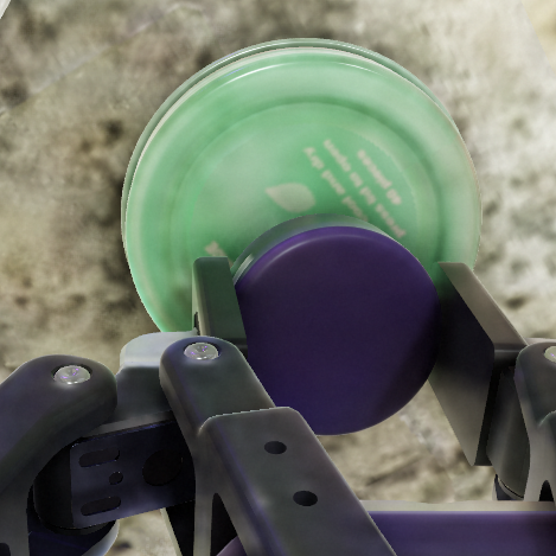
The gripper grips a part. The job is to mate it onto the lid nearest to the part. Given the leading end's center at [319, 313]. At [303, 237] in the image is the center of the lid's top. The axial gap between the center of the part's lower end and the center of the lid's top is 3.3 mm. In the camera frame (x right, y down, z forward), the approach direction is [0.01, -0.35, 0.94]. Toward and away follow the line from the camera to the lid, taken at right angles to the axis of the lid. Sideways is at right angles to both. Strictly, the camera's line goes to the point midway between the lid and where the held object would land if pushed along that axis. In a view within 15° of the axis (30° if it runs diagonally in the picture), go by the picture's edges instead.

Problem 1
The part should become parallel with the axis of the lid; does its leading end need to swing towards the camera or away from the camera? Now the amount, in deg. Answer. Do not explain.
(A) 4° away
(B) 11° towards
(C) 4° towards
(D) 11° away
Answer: C
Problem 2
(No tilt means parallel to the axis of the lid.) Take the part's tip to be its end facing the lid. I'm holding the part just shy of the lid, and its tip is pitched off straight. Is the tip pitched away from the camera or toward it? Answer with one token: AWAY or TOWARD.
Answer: AWAY
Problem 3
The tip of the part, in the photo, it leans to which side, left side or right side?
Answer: left
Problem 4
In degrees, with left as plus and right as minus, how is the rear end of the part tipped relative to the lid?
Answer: -6°
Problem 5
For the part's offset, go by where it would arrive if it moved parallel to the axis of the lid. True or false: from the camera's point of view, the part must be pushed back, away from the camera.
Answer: False
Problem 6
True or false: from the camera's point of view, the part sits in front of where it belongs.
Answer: False
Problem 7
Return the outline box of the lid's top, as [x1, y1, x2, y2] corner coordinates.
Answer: [126, 55, 482, 395]
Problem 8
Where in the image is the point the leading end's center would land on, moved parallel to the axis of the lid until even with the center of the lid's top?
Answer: [317, 306]
